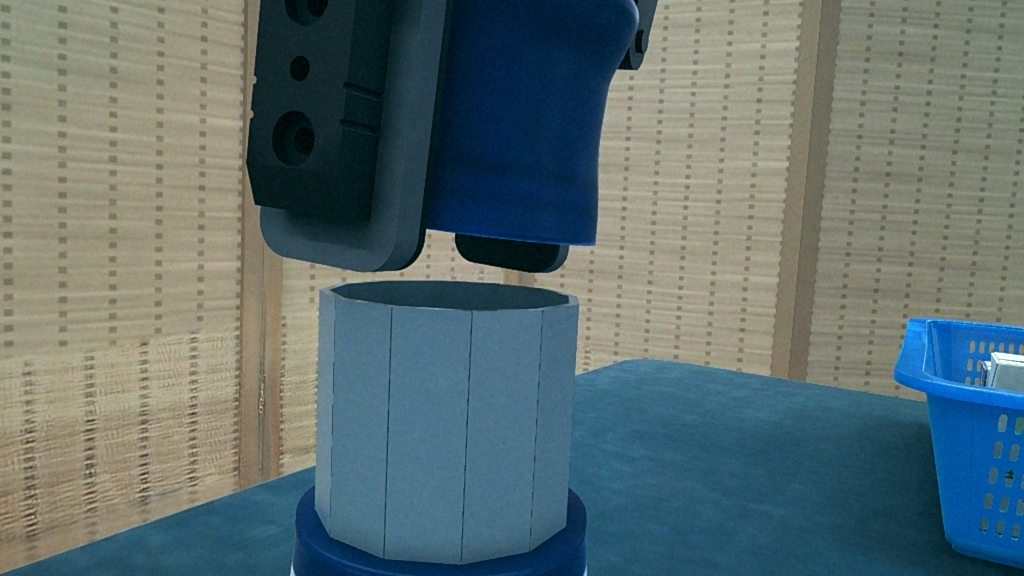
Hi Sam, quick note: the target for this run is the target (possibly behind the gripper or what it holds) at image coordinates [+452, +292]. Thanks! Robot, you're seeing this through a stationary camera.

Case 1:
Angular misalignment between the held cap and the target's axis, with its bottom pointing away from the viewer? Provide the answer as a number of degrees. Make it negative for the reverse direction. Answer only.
2
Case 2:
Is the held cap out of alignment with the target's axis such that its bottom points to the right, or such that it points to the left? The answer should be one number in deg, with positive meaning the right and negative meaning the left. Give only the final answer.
-5
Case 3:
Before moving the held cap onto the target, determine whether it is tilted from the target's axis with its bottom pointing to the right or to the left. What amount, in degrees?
Left, 5 degrees
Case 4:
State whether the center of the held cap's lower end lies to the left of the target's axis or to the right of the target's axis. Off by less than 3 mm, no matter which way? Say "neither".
neither
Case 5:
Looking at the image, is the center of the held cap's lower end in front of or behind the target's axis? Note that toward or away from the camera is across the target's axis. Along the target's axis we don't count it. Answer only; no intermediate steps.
Behind
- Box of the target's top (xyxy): [322, 279, 579, 311]
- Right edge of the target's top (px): (579, 297)
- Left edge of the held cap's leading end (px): (307, 205)
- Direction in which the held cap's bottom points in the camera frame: [-0.13, 0.98, 0.12]
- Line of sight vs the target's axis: 83 degrees
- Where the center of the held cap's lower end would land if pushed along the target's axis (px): (450, 289)
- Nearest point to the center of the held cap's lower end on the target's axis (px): (455, 225)
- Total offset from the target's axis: 5.0 mm
